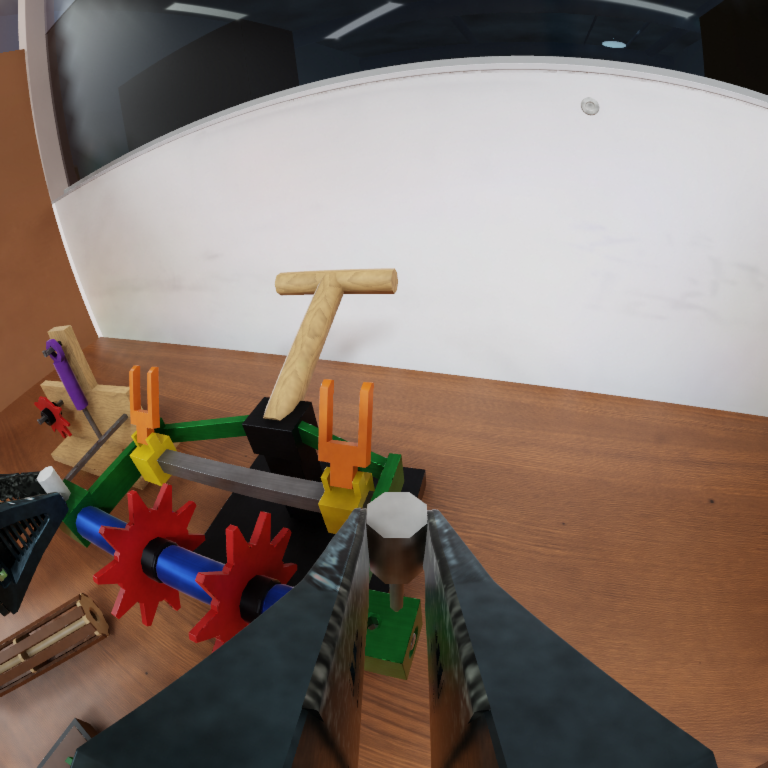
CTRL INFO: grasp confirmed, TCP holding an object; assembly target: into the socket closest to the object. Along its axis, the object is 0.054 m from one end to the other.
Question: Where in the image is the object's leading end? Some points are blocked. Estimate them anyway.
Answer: [396, 609]

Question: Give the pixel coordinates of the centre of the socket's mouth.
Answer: [371, 621]

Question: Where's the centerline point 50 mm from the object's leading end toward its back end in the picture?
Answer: [396, 523]

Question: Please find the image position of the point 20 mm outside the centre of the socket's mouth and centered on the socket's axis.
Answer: [363, 601]

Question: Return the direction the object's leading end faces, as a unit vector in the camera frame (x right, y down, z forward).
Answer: [0.02, 0.84, 0.55]

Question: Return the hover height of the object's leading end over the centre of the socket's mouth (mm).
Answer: 20 mm

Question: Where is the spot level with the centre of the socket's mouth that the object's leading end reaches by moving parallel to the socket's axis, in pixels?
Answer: [400, 629]

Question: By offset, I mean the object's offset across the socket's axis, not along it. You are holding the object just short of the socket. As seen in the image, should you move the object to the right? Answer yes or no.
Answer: No

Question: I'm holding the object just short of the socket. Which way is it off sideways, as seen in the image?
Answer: Right.

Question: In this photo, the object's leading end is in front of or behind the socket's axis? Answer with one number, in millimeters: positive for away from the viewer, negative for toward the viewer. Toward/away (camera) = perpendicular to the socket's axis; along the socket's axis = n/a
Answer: -6

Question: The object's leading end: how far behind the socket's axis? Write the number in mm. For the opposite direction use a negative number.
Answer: -6

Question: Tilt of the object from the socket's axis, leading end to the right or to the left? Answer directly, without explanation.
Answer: Left

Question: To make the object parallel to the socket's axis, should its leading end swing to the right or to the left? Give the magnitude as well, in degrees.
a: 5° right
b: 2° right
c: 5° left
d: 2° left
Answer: a
